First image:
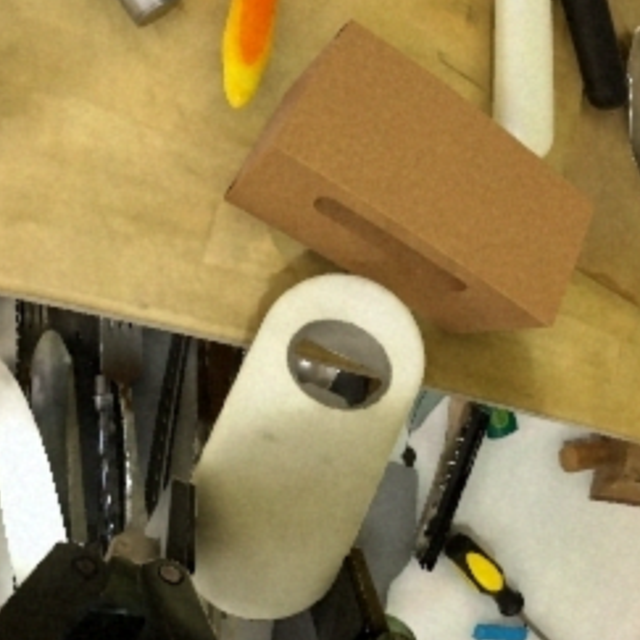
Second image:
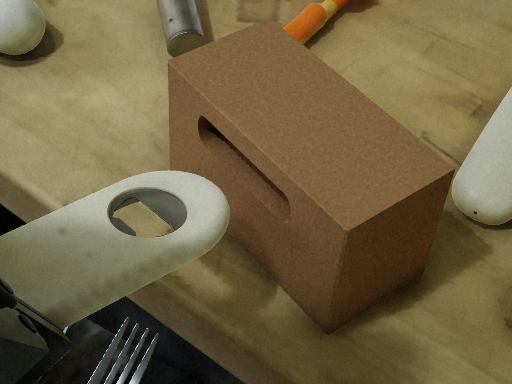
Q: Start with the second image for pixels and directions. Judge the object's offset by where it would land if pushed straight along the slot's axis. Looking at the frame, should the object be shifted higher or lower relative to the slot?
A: Higher

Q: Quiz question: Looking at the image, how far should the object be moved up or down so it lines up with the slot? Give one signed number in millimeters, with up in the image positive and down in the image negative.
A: +2.2 mm

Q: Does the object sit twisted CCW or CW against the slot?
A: It sits twisted 14.1° CCW.

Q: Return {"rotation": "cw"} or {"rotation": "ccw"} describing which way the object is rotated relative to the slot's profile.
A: {"rotation": "ccw"}

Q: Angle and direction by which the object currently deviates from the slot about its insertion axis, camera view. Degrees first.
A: 14.1° counterclockwise

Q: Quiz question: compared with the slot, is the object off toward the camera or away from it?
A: Away from it

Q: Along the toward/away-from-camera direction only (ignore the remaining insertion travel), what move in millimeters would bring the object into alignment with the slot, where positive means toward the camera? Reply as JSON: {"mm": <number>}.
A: {"mm": 1.3}

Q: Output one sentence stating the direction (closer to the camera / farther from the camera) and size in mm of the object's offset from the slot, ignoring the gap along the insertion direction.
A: The object is 1.3 mm farther from the camera.

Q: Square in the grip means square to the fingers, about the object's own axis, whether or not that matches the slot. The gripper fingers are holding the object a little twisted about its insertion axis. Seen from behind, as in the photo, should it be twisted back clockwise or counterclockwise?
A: Clockwise
